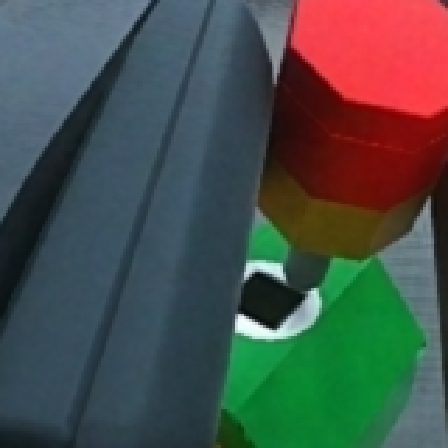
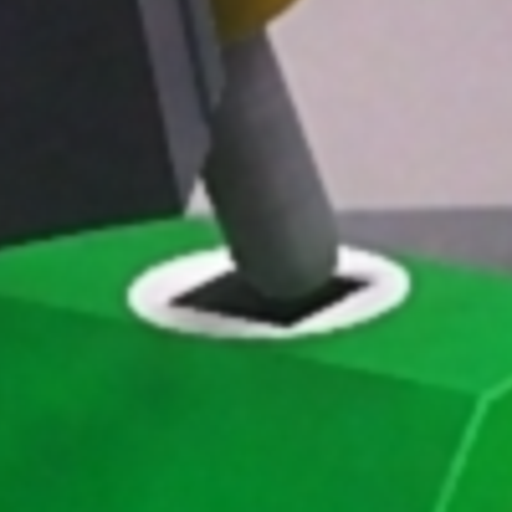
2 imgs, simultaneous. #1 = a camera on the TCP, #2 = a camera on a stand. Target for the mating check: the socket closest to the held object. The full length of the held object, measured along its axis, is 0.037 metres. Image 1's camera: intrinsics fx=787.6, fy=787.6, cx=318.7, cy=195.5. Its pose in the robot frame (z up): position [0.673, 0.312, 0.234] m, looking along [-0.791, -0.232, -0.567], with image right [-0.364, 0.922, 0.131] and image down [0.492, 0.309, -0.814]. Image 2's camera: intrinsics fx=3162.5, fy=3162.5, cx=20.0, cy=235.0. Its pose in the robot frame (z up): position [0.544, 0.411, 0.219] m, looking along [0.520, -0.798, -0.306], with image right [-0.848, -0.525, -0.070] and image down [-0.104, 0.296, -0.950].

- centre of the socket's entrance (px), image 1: [265, 298]
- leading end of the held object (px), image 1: [300, 280]
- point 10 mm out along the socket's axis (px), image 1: [274, 230]
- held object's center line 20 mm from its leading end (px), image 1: [340, 172]
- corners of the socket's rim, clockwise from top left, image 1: [225, 301], [257, 271], [304, 295], [273, 327]
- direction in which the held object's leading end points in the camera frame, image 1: [-0.21, 0.61, 0.76]
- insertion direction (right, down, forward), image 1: [-0.13, 0.81, 0.57]
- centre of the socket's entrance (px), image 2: [268, 289]
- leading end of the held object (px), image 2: [300, 284]
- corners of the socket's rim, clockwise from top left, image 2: [167, 298], [253, 257], [369, 280], [284, 322]
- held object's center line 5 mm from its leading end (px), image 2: [263, 185]
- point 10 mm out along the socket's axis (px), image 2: [258, 80]
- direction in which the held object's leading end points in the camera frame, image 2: [0.36, 0.88, 0.32]
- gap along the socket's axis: 2 mm
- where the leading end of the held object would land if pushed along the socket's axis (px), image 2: [302, 317]
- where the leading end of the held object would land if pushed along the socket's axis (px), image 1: [299, 290]

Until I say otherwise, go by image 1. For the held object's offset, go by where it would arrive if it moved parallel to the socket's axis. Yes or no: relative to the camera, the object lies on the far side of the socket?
Yes

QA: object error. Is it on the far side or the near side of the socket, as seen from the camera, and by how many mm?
Far side, 2 mm

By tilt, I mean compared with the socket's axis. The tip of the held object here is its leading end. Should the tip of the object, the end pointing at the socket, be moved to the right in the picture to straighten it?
Yes

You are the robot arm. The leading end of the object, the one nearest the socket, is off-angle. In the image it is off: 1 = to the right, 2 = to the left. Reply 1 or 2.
2

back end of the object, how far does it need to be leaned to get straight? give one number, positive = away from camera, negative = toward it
+16.0°

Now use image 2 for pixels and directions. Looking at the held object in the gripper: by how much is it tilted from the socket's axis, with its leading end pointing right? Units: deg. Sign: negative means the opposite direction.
+16.7

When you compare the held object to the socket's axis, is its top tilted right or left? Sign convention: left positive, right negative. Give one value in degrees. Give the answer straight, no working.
+16.7
